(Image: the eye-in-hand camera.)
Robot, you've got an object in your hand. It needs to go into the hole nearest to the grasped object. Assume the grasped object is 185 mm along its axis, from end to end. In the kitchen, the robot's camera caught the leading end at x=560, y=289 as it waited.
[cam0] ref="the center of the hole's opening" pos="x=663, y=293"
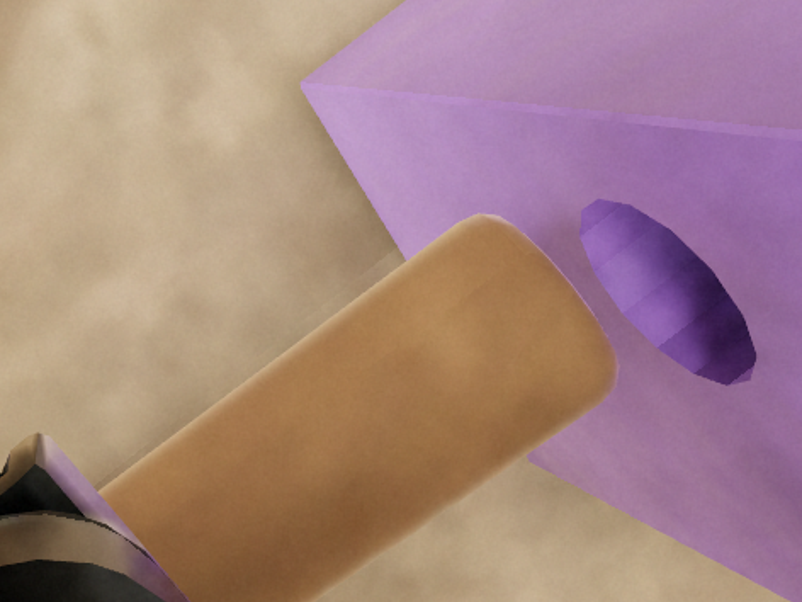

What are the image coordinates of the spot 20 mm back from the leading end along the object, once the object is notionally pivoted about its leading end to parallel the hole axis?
x=366, y=437
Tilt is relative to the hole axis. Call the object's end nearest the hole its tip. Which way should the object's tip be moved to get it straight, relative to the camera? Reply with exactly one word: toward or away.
away
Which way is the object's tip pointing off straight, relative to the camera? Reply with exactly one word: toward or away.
toward
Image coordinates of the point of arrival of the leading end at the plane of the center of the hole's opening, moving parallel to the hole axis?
x=645, y=224
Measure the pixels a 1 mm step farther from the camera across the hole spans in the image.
4.8
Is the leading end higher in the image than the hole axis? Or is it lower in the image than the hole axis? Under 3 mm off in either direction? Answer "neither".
higher
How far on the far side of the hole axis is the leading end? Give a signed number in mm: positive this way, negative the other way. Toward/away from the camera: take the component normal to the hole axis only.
-6.4
